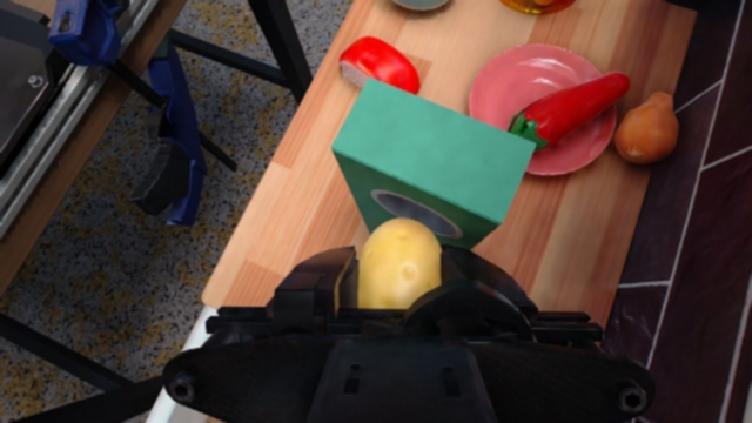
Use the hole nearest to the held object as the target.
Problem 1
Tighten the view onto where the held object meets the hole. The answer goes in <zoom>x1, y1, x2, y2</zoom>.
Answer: <zoom>310, 150, 480, 320</zoom>
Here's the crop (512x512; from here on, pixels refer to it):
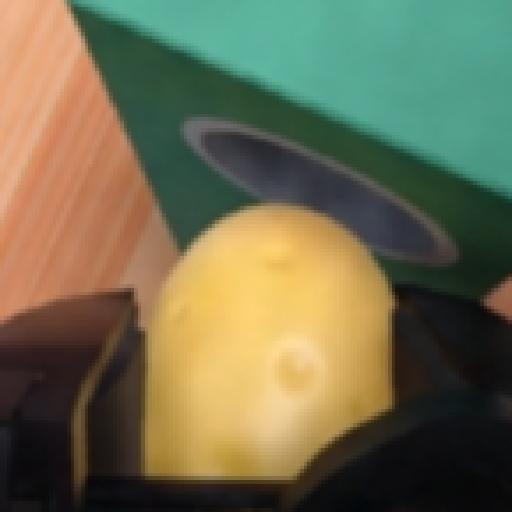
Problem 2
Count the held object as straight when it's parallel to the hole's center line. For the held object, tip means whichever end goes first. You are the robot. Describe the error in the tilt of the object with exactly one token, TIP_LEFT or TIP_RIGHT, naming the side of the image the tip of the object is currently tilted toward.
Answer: TIP_LEFT
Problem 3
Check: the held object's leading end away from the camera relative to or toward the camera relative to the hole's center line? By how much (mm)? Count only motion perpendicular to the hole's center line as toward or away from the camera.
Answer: away, 1 mm
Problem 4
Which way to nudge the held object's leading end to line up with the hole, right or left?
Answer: right
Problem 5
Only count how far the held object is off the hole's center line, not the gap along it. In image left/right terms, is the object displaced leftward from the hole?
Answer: Yes
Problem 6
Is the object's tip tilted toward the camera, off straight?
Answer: No.
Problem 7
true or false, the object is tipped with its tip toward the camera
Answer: false
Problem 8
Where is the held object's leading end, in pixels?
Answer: [283, 206]
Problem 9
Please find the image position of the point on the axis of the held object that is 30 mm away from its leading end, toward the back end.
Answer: [267, 455]
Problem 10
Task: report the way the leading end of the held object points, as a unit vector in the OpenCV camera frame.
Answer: [0.08, -0.97, 0.24]
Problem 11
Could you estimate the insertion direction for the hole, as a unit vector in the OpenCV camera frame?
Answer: [0.44, -0.88, 0.19]
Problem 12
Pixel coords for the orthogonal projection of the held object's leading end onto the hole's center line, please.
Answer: [306, 216]
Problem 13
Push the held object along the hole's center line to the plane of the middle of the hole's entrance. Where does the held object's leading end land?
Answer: [293, 185]
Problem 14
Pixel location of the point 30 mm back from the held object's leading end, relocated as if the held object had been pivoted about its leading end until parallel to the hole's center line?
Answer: [175, 429]
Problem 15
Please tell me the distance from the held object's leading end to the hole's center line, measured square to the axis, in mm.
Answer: 3 mm
